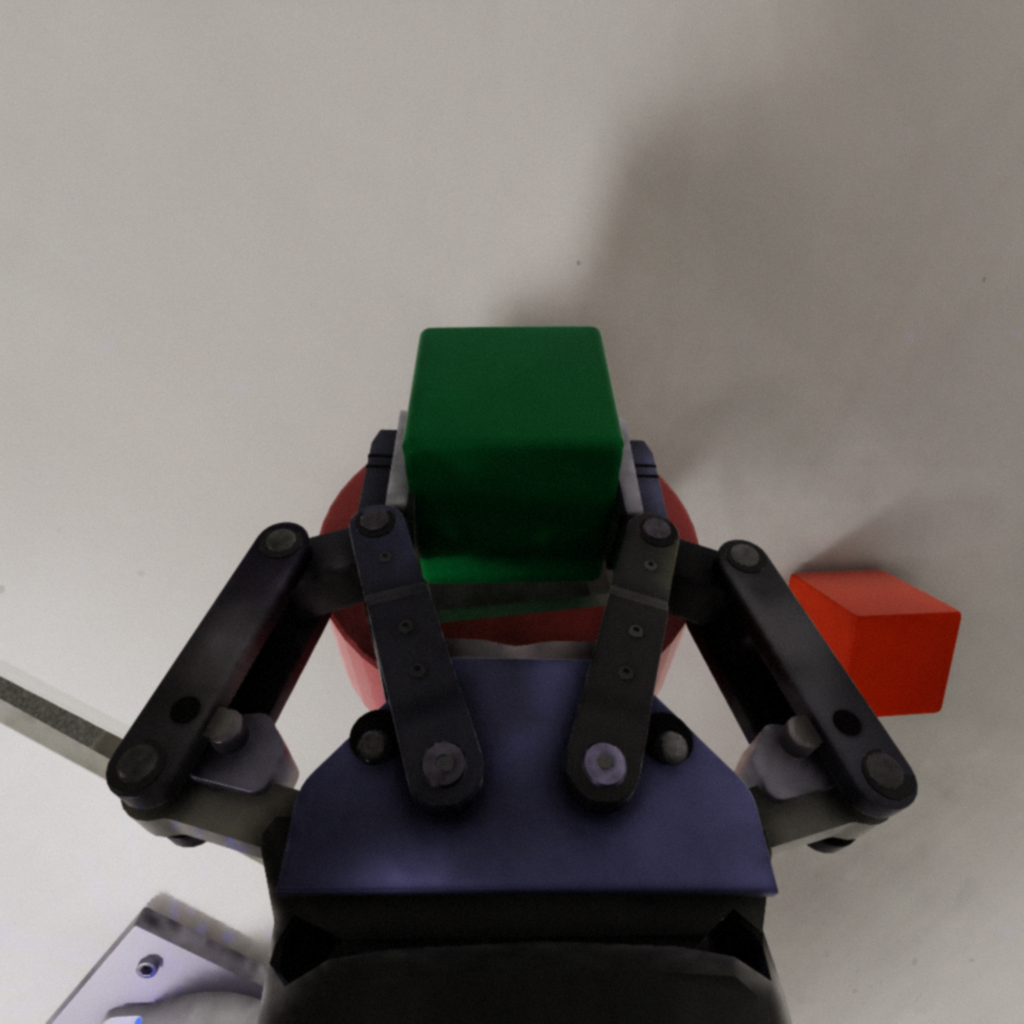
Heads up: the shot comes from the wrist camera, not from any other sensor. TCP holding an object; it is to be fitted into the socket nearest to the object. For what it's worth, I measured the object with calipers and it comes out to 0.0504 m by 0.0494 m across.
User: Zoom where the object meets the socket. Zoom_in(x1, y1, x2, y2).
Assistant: zoom_in(330, 350, 720, 740)
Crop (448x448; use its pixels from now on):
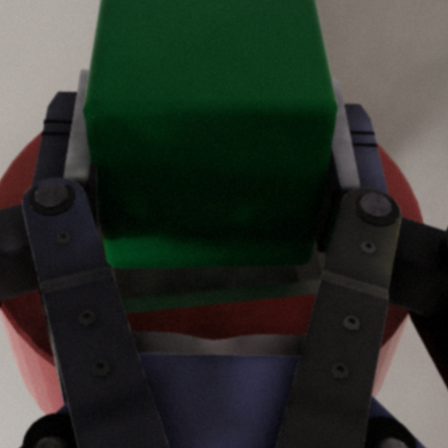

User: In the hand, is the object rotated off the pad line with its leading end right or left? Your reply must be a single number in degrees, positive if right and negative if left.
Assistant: 3

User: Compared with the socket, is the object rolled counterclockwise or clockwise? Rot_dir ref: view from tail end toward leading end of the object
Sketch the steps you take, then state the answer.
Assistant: Across its leading end, its midline runs from (114, 195) to (301, 193)
Matched to the socket, that would run from (114, 203) to (299, 185)
So it's rolled about 7° clockwise
Final answer: Clockwise

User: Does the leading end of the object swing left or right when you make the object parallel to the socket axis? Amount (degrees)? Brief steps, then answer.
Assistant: Leading end at (208, 194)
50 mm back along its center line: (208, 33)
If it were straight, that would be at (212, 31)
The difference has a component of 3.5 px left
At about 4.7 px/mm, that's 3.5 / 4.7 = 0.7 mm
Its tail end leans asin(0.7 / 50) = 1° that way, so its leading end points right
Final answer: 1 degree left

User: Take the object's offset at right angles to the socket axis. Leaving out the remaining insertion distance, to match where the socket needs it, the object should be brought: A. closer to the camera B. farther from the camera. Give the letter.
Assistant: A

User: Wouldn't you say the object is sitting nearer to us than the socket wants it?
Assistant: No

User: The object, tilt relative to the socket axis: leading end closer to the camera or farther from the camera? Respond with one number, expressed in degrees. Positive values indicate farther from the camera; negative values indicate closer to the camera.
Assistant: 1

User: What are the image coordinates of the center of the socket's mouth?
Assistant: (205, 209)

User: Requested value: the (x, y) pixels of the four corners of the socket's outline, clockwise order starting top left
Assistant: (104, 150), (281, 136), (324, 279), (112, 300)

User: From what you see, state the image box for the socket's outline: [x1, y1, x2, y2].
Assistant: [104, 136, 324, 300]

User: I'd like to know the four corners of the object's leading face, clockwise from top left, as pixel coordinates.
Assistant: (121, 131), (292, 129), (312, 269), (107, 272)

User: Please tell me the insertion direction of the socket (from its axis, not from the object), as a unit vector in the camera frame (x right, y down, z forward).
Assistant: [-0.02, 0.70, 0.71]

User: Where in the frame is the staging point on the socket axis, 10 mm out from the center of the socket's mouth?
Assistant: (206, 182)

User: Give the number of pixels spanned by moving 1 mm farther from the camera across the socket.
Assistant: 2.8

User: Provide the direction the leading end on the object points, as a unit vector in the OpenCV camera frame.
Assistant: [0.00, 0.69, 0.72]

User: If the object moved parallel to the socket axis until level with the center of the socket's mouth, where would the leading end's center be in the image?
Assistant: (208, 197)
